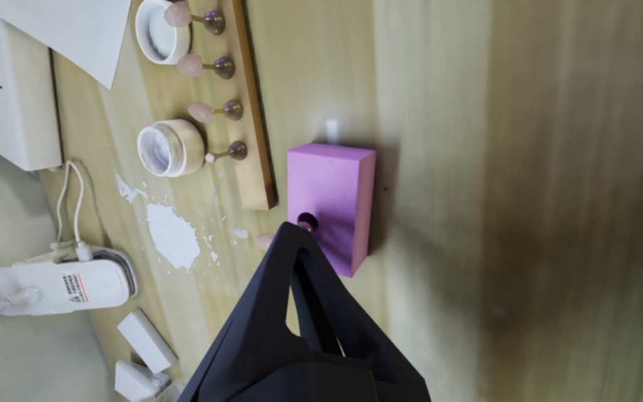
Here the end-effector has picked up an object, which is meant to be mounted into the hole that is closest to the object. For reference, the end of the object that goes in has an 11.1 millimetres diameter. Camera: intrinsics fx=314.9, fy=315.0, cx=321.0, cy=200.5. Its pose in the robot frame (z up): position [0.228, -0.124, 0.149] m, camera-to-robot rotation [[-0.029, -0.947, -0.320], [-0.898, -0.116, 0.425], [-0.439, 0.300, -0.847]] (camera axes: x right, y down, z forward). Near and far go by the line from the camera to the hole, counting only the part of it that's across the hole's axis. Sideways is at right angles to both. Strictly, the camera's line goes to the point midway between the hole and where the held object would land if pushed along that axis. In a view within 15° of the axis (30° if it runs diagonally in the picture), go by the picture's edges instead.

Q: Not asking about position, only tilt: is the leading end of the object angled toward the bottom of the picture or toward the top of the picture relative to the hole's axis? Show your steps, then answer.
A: Leading end at (305, 232)
20 mm back along its center line: (276, 241)
If it were straight, that would be at (282, 250)
The difference has a component of 11.1 px toward the top of the picture
At about 2.29 px/mm, that's 11.1 / 2.29 = 4.8 mm
Its rear end leans asin(4.8 / 20) = 14° that way, so its leading end points toward the bottom of the picture
Final answer: down

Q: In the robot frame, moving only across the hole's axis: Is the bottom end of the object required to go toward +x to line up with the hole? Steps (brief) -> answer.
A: Move toward the bottom of the picture ≈ -2.8 mm, along [-0.75, -0.66, 0.00]
Move away from the viewer ≈ -2.5 mm, along [-0.66, 0.75, 0.00]
x: -2.8 × -0.75 + -2.5 × -0.66 = 3.8 mm
Final answer: yes

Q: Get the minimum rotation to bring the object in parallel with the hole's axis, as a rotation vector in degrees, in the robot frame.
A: [9, -10, 0]

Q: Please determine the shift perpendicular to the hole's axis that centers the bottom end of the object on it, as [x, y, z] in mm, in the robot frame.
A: [3.7, 0.0, 0.0]

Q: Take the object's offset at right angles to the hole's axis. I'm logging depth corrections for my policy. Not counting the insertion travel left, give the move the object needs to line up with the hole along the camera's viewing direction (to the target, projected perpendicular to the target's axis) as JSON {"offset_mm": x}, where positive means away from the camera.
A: {"offset_mm": -2.5}

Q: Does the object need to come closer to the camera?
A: Yes.

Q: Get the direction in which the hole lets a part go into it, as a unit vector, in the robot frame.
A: [0.00, 0.00, -1.00]

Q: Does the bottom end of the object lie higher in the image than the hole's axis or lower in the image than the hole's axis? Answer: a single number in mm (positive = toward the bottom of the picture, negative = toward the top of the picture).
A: 2.8

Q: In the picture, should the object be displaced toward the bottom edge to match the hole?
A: No

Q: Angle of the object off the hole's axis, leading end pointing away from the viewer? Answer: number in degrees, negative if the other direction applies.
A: 0

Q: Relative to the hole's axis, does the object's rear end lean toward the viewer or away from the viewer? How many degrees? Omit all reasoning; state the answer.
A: 0°
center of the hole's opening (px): (307, 223)
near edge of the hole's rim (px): (315, 217)
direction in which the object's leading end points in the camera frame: [0.58, -0.10, 0.81]
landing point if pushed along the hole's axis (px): (307, 230)
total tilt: 14°
